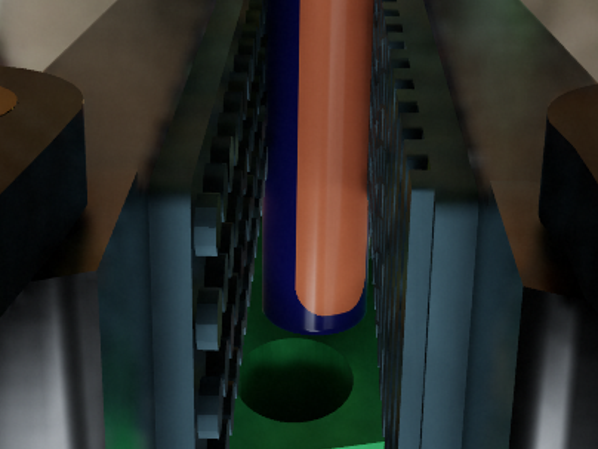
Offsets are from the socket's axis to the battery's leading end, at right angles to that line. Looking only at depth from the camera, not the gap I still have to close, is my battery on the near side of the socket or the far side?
It's on the far side.
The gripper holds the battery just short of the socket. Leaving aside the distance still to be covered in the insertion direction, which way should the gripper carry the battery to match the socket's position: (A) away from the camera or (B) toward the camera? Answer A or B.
B
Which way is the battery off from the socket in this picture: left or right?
right
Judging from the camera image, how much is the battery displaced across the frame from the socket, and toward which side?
2.0 mm toward the right
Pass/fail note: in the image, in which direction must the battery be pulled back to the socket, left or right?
Left
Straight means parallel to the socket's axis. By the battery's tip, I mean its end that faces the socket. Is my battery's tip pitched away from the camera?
No.
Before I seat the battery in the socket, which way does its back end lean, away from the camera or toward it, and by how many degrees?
Away from the camera, by 14 degrees.
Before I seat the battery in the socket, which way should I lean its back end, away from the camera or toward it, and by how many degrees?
Toward the camera, by 14 degrees.
